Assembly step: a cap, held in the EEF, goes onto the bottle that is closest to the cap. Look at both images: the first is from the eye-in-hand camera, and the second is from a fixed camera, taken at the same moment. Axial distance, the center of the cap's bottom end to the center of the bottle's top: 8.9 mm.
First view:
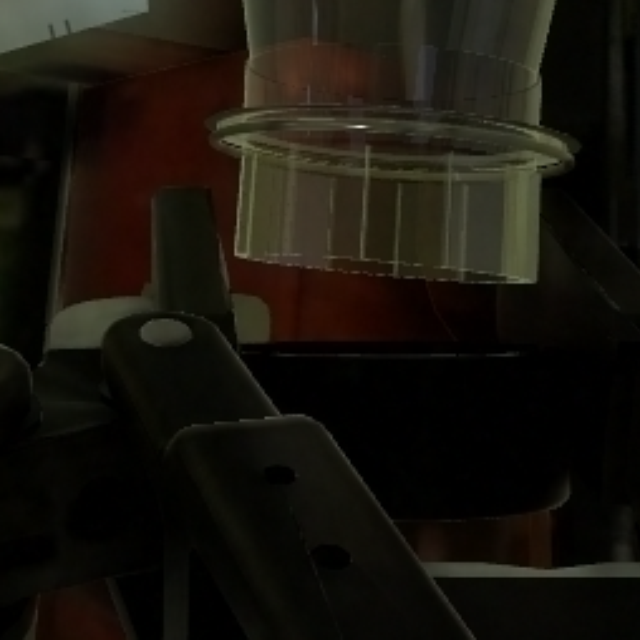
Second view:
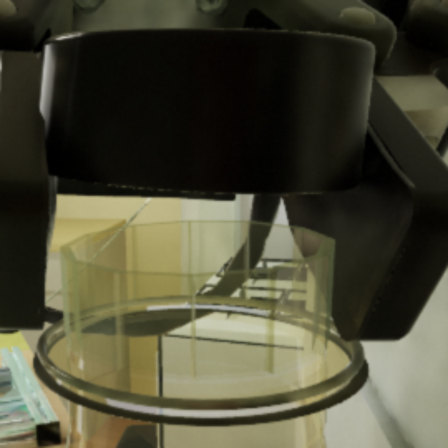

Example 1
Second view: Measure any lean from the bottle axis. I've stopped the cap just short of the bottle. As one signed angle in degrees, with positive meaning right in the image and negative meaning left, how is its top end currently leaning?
5.9°
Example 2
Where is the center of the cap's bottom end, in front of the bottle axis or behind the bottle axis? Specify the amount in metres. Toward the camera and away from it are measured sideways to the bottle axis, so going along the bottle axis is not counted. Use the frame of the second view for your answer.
behind, 0.0019 m
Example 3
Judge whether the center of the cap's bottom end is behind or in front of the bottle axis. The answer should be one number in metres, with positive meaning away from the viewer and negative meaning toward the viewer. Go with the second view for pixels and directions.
0.0019
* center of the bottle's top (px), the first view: (379, 268)
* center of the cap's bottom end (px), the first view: (379, 346)
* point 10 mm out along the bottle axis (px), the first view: (374, 355)
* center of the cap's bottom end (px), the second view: (187, 173)
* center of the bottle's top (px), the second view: (190, 243)
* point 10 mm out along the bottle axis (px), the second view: (189, 166)
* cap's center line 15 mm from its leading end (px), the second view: (199, 51)
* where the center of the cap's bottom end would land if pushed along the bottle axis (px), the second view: (187, 240)
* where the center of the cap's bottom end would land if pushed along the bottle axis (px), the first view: (383, 268)
